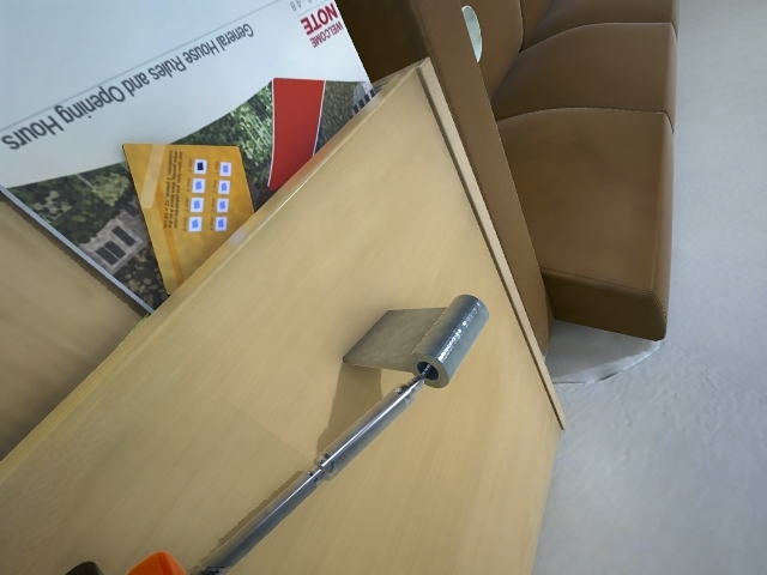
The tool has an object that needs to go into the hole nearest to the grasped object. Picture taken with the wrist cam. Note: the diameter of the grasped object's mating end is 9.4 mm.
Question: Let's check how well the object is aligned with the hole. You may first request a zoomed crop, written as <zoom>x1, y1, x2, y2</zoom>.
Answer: <zoom>320, 310, 440, 430</zoom>
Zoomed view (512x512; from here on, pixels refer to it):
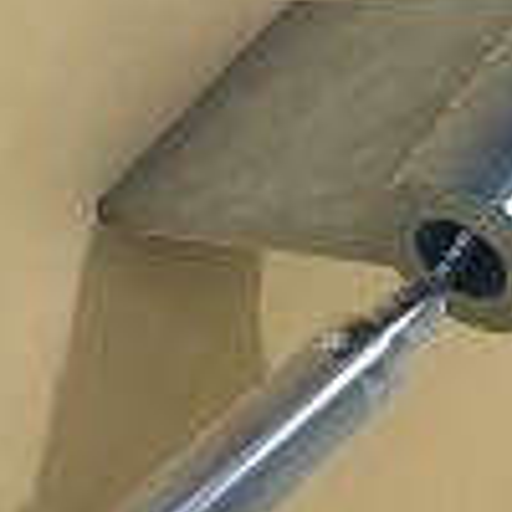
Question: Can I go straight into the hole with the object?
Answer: No. Tilt the object's back end 10° right, pivoting on its leading end. Shift the object 2.4 mm away from the camera. Then guide it straight in.
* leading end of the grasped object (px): (447, 281)
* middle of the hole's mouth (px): (460, 259)
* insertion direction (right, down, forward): [0.55, -0.52, 0.65]
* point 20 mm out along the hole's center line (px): (363, 397)
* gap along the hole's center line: 4.9 mm
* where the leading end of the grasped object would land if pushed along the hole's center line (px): (469, 249)
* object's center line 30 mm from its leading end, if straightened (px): (287, 508)
